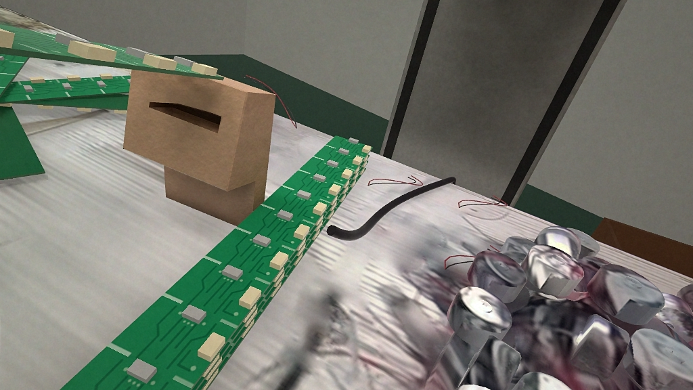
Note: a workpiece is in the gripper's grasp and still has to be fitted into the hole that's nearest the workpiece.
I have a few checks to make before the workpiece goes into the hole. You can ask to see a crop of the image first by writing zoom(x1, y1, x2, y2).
zoom(0, 0, 380, 380)
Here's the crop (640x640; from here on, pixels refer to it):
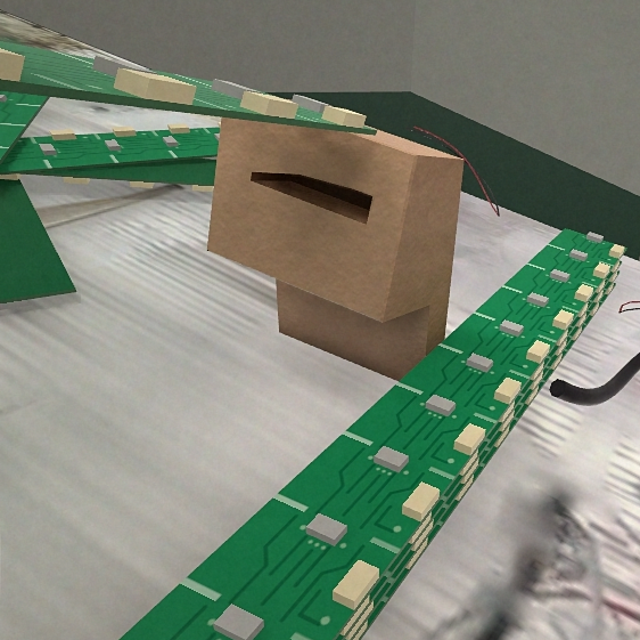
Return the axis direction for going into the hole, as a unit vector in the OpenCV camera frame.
[0.26, -0.22, 0.94]
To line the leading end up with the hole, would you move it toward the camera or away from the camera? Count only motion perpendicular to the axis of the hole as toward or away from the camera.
away
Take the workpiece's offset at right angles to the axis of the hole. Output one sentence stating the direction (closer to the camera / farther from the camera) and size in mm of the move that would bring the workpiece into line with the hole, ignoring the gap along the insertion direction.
Move it 5.5 mm farther from the camera.
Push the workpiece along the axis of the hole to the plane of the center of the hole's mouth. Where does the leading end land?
[327, 110]
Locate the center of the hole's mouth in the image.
[309, 188]
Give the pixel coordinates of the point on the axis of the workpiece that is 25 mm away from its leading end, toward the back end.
[234, 93]
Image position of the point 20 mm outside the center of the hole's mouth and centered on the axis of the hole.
[244, 188]
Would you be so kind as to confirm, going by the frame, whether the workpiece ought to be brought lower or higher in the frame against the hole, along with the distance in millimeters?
Lower, 18.2 mm
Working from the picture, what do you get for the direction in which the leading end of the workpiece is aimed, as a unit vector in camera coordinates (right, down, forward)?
[0.18, -0.24, 0.95]
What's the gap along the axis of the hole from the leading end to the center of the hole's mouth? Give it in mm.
3.7 mm
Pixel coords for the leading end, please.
[316, 108]
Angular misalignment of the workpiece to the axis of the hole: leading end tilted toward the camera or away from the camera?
away
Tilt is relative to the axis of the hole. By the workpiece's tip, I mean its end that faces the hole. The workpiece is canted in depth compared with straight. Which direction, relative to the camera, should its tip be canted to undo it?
Toward the camera
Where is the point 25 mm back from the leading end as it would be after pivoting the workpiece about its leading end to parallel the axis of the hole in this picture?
[225, 91]
